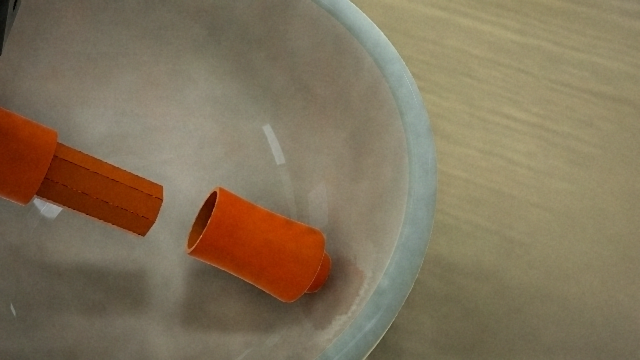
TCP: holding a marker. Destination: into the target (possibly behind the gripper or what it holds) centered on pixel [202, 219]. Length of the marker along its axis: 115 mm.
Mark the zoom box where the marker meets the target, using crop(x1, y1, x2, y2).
crop(0, 20, 300, 320)
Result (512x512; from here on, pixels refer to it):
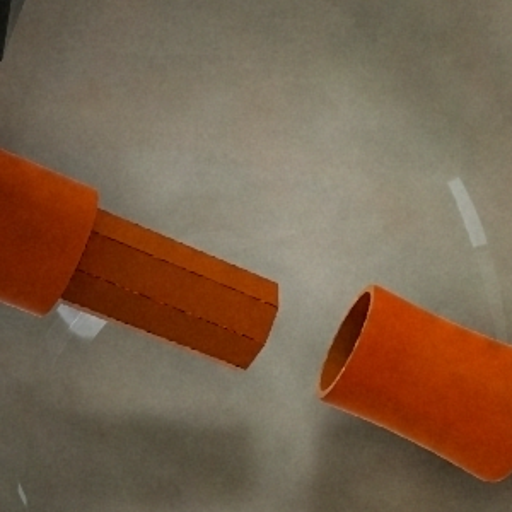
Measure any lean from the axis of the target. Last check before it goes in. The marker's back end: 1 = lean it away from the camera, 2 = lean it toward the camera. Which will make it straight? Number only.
1
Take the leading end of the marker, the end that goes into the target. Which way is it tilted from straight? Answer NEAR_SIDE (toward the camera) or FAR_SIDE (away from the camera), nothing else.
FAR_SIDE
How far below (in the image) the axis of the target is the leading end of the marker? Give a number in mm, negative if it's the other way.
3
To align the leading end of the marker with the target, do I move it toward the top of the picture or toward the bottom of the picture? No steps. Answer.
up
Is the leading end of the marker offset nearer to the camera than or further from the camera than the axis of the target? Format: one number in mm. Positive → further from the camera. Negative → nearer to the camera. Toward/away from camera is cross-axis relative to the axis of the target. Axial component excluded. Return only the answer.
4
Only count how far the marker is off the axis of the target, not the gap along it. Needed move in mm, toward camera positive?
4 mm
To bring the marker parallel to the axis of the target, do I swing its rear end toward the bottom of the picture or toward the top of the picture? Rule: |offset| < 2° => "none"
up
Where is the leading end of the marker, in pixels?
(255, 326)
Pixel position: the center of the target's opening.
(345, 341)
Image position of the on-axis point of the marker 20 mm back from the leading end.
(119, 272)
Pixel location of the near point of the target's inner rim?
(355, 345)
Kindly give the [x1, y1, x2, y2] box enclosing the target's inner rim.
[320, 291, 370, 391]
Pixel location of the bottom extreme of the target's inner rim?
(321, 391)
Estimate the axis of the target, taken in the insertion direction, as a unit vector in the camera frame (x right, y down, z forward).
[0.86, 0.43, 0.29]
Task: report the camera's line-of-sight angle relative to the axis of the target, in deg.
79
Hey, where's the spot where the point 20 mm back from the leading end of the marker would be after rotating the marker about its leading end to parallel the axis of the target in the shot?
(118, 264)
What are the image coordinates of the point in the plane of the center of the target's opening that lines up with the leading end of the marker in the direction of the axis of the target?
(329, 360)
